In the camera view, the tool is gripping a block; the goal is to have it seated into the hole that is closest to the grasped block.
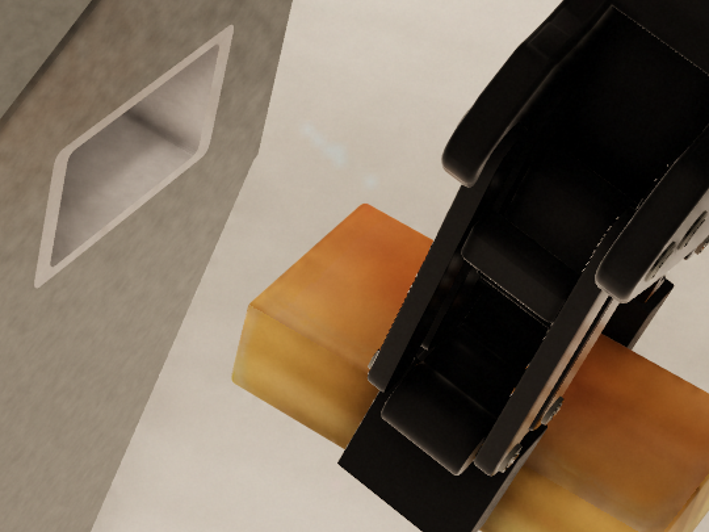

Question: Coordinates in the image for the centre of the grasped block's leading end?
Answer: x=296, y=288
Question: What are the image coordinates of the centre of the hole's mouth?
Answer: x=136, y=153
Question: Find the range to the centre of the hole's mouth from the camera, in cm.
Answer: 34.8 cm
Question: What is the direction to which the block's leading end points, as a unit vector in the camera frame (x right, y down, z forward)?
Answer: [-0.82, -0.44, 0.35]
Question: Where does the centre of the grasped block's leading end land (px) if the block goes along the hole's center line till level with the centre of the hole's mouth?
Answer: x=127, y=191
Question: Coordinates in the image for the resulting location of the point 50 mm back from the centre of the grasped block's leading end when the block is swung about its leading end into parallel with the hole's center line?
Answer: x=628, y=477
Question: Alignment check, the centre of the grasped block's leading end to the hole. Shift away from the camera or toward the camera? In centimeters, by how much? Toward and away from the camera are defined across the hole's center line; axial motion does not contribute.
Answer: toward, 0.40 cm
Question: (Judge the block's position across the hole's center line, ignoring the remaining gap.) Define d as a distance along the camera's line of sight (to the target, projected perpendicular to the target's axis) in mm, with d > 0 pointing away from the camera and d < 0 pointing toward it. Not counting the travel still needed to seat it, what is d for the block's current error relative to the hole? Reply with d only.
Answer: 4.0
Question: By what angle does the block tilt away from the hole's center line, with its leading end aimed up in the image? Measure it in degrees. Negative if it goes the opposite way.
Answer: 0
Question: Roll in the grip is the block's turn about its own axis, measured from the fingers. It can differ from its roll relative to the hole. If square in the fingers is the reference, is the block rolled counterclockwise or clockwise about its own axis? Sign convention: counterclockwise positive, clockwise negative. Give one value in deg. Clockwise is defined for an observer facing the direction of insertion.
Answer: 1
